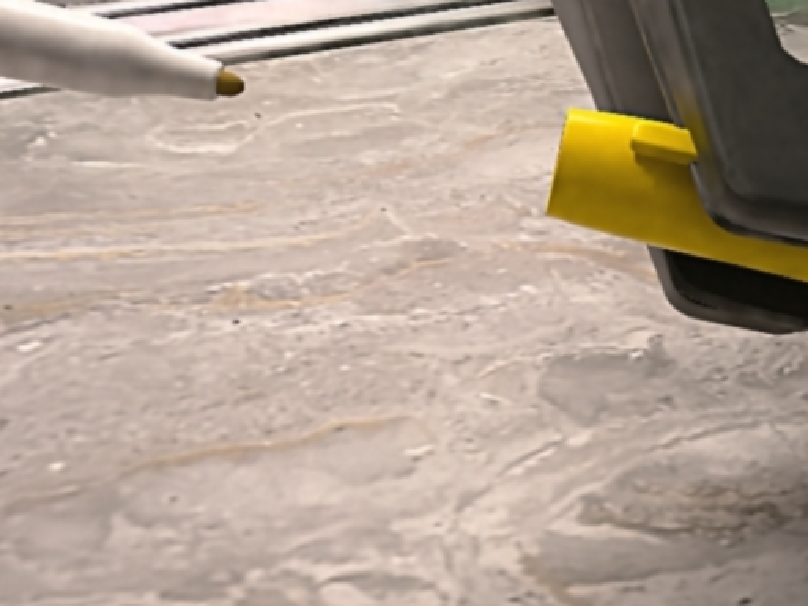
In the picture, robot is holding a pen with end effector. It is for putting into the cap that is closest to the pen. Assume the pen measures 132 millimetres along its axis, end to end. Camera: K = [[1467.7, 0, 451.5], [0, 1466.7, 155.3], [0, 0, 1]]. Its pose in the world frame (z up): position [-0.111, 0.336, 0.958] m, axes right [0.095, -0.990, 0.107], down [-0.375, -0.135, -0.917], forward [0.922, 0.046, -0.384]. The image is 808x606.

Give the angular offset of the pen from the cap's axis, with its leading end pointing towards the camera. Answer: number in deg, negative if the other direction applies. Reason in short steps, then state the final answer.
Leading end at [244, 88]
20 mm back along its center line: [56, 47]
If it were straight, that would be at [55, 46]
The difference has a component of 1.5 px away from the camera
At about 3.29 px/mm, that's 1.5 / 3.29 = 0.5 mm
Its back end leans asin(0.5 / 20) = 1° that way, so its leading end points towards the camera
=> 1

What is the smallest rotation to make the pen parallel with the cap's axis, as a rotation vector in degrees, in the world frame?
[1, 0, 1]

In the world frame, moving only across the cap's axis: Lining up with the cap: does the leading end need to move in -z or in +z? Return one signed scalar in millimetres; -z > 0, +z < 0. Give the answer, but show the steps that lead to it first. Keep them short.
Move down in the image ≈ 0.5 mm, along [-0.37, 0.08, -0.92]
Move away from the camera ≈ -3.4 mm, along [0.93, -0.01, -0.38]
z: 0.5 × -0.92 + -3.4 × -0.38 = 0.8 mm
=> -0.8

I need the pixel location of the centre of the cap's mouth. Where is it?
[556, 161]

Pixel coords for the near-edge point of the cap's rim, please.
[557, 161]

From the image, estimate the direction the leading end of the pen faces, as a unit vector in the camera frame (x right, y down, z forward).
[0.97, 0.21, -0.08]
